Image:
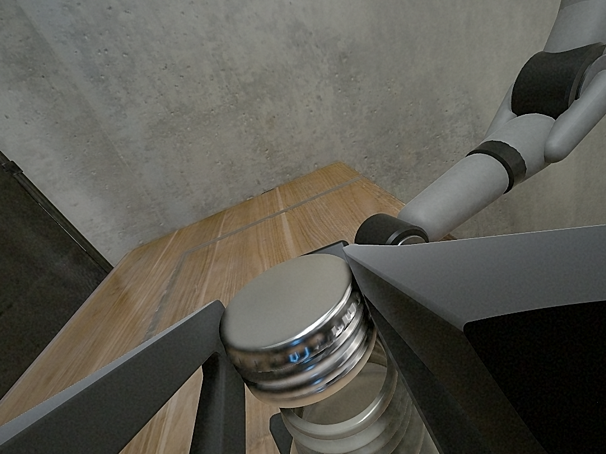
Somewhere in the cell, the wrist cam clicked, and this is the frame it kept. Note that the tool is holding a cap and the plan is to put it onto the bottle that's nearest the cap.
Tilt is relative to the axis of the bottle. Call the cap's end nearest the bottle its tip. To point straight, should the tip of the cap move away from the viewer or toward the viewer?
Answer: away
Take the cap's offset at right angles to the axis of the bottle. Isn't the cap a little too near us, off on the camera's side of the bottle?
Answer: No
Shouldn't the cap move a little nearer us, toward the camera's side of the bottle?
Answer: Yes
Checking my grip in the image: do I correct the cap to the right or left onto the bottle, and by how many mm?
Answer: Right, 2 mm
